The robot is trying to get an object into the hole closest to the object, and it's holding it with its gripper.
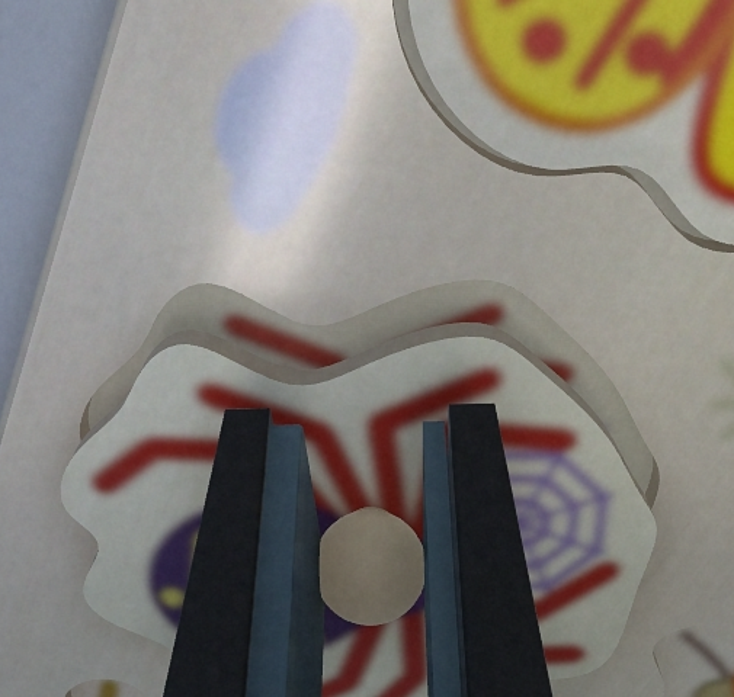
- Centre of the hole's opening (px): (363, 497)
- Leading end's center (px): (355, 538)
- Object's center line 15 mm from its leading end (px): (350, 629)
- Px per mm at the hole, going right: 8.3
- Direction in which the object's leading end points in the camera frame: [0.04, -0.46, 0.89]
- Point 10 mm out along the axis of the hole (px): (360, 550)
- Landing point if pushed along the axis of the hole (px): (356, 519)
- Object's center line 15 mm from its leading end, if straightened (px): (348, 628)

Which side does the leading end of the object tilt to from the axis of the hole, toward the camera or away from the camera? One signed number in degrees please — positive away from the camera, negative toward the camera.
0

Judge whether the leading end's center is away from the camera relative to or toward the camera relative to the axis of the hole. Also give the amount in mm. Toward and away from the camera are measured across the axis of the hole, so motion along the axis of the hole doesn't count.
Away, 3.4 mm

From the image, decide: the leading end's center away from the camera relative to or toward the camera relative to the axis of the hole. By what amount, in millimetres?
Away, 3.4 mm

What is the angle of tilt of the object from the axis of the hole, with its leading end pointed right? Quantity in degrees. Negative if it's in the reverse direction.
-1
